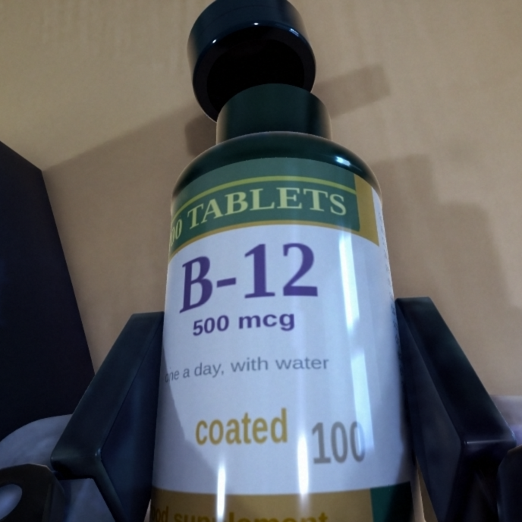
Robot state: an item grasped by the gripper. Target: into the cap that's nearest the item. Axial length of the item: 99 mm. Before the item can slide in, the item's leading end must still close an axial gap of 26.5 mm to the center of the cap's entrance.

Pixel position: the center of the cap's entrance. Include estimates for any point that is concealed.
(256, 85)
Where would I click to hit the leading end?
(273, 131)
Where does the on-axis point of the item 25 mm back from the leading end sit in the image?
(276, 211)
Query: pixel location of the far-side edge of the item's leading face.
(282, 166)
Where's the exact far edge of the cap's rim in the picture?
(265, 121)
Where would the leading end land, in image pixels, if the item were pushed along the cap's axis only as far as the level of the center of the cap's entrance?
(255, 60)
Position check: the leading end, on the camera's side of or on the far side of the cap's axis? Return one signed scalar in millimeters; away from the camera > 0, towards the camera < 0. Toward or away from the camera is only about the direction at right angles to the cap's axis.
-8.6
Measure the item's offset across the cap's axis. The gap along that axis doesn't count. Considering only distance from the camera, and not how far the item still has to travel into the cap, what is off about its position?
It is too close to the camera
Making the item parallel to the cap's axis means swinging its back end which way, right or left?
Right
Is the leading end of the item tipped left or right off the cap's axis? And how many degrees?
10° right
